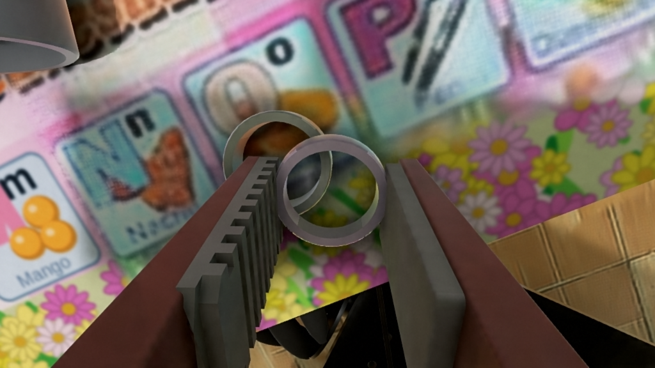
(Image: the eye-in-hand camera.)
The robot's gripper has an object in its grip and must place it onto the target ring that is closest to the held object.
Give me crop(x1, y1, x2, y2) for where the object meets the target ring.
crop(140, 0, 490, 350)
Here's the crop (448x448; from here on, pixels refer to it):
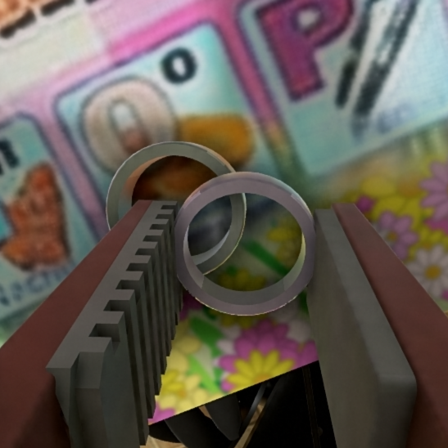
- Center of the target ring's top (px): x=174, y=213
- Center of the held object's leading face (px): x=244, y=240
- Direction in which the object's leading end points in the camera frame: [0.03, -0.36, 0.93]
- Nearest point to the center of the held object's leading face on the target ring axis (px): x=172, y=215
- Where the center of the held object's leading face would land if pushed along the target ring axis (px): x=244, y=238

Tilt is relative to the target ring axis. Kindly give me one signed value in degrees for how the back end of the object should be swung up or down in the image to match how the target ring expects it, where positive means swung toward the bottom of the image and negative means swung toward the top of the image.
-9°

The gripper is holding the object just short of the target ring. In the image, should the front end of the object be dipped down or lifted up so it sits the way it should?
down

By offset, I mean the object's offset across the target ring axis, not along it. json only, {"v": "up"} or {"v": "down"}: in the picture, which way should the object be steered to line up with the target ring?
{"v": "up"}

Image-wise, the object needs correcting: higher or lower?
Higher
